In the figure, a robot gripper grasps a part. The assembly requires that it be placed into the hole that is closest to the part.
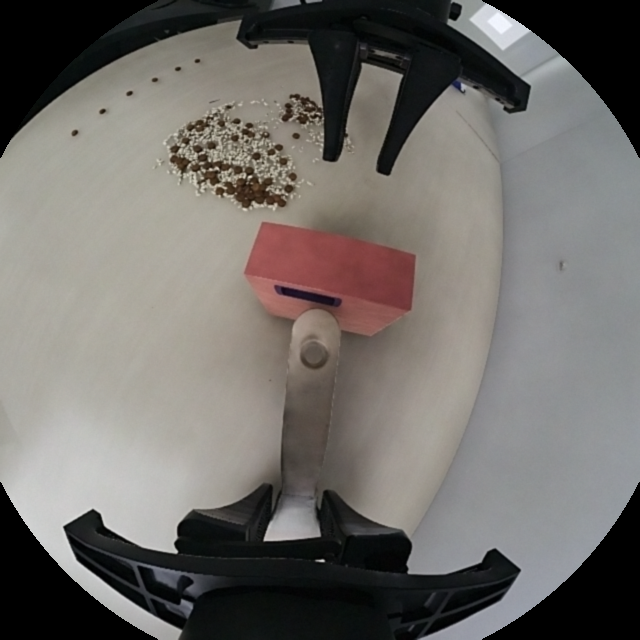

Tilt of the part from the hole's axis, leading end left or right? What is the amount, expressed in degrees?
6 degrees left
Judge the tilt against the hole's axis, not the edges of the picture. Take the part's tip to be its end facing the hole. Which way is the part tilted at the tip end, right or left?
Left
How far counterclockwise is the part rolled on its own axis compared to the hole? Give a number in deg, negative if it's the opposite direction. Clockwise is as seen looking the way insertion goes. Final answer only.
-1
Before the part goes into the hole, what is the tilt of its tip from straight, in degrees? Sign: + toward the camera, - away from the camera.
+5°
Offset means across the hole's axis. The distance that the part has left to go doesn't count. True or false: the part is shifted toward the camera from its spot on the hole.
False
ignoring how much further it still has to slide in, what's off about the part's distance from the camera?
it's too far
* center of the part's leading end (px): (319, 308)
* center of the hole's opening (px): (307, 296)
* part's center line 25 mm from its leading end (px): (313, 357)
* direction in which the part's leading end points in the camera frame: [0.11, -0.99, 0.12]
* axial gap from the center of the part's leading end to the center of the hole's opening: 2.6 mm
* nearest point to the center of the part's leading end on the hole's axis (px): (306, 301)
